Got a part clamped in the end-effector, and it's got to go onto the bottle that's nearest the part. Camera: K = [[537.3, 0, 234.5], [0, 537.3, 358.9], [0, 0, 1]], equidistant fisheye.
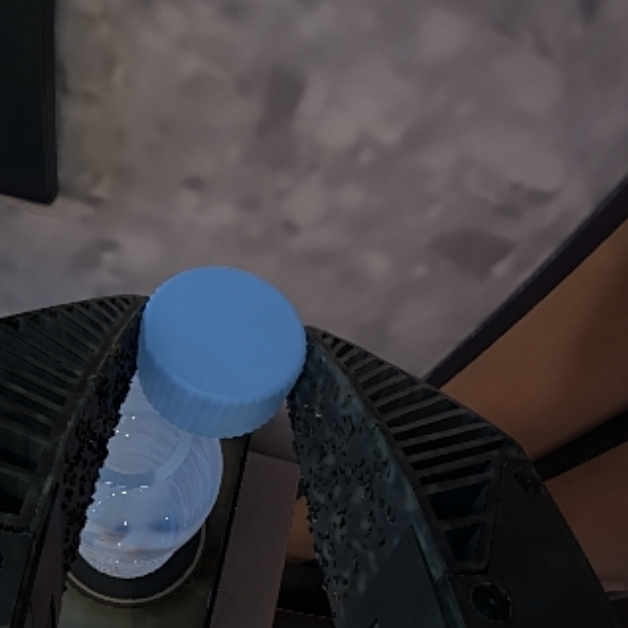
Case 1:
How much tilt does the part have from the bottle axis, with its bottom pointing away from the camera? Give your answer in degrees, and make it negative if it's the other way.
-5

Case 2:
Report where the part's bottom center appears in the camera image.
(213, 368)

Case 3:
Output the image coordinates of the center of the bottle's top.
(133, 413)

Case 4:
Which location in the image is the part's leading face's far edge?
(224, 309)

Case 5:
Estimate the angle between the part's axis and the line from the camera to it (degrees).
33

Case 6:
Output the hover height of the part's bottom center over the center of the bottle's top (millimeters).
30

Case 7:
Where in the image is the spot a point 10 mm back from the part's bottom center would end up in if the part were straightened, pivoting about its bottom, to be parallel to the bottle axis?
(222, 343)

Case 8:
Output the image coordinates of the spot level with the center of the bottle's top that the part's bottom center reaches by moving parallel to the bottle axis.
(193, 422)
